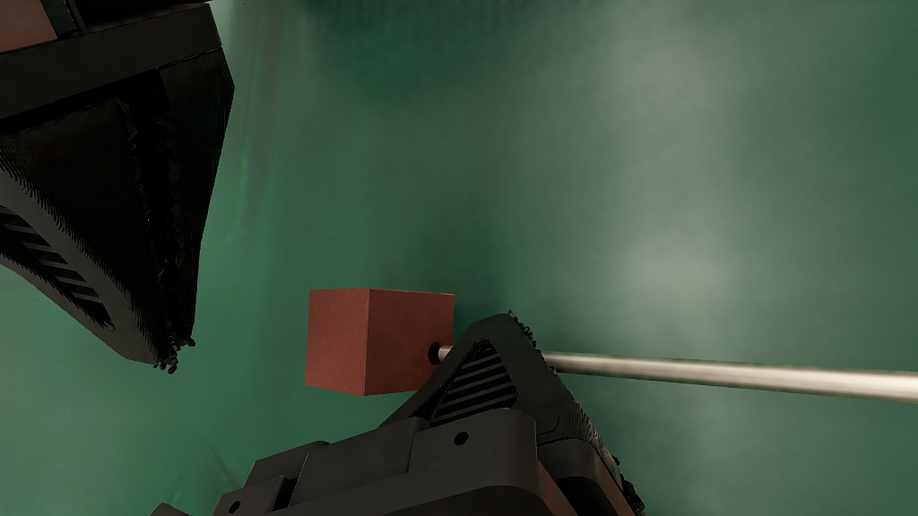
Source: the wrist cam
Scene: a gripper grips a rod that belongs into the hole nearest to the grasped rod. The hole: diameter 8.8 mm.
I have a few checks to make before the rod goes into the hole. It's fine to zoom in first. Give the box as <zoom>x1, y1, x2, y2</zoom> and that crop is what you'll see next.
<zoom>370, 320, 470, 420</zoom>
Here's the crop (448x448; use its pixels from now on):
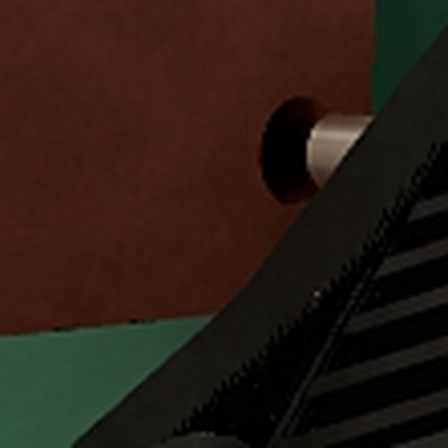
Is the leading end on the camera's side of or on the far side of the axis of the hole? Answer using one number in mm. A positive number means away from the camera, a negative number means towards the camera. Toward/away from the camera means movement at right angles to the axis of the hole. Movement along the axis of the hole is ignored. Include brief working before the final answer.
Leading end at (328, 152), hole at (301, 151)
Gap along the axis ≈ 4.8 mm
Pushed straight in, it lands at (285, 148)
Its miss has a component of 15.8 px towards the camera
Scale that way ≈ 9.11 px/mm
Offset = 15.8 / 9.11 = 1.7 mm
So: -1.7
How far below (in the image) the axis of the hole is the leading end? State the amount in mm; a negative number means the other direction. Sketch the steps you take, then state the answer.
Leading end at (328, 152), hole at (301, 151)
Gap along the axis ≈ 4.8 mm
Pushed straight in, it lands at (285, 148)
Its miss has a component of 2.0 px up in the image
Scale that way ≈ 12.67 px/mm
Offset = 2.0 / 12.67 = 0.2 mm
So: -0.2
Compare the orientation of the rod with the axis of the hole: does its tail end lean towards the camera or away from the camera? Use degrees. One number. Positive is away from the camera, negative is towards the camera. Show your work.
Leading end at (328, 152)
10 mm back along its center line: (422, 158)
If it were straight, that would be at (421, 161)
The difference has a component of 1.6 px away from the camera
At about 9.16 px/mm, that's 1.6 / 9.16 = 0.2 mm
Its tail end leans asin(0.2 / 10) = 1° that way, so its leading end points towards the camera
So: +1
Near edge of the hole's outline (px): (260, 147)
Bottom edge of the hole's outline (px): (295, 208)
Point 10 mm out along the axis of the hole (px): (390, 160)
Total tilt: 1°
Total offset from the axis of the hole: 1.7 mm
